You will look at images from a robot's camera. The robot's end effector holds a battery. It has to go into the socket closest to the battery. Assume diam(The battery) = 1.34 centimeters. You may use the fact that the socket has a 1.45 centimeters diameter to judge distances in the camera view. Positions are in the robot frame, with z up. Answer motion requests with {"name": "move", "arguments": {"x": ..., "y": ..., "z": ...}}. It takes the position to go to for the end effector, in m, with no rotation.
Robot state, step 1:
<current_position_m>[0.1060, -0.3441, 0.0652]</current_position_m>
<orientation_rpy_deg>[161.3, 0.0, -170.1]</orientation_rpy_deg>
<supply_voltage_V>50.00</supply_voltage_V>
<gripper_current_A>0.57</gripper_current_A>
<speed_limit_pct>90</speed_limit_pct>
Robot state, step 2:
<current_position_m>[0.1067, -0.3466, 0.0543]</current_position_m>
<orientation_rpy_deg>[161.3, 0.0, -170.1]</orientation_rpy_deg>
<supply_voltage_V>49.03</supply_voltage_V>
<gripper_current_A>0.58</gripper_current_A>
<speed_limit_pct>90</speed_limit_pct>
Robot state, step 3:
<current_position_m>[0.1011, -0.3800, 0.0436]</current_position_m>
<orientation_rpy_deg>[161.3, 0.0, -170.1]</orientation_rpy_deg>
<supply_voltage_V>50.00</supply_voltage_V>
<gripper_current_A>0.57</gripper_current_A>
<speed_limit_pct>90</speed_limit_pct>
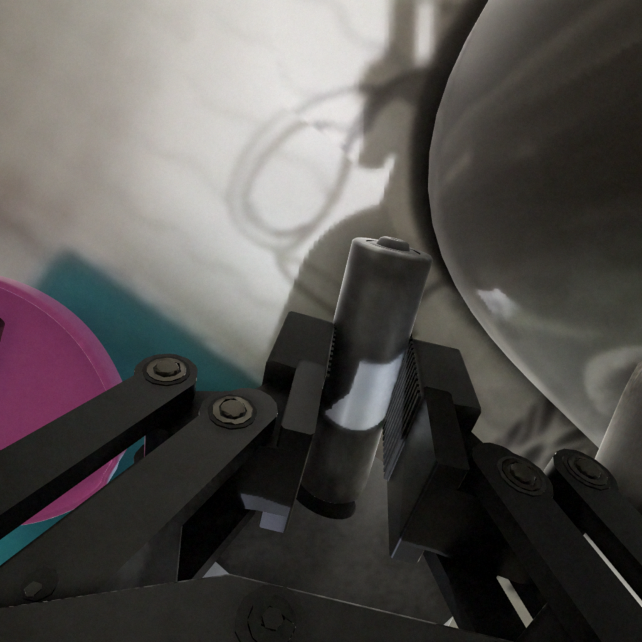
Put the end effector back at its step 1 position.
{"name": "move", "arguments": {"x": 0.1060, "y": -0.3441, "z": 0.0652}}
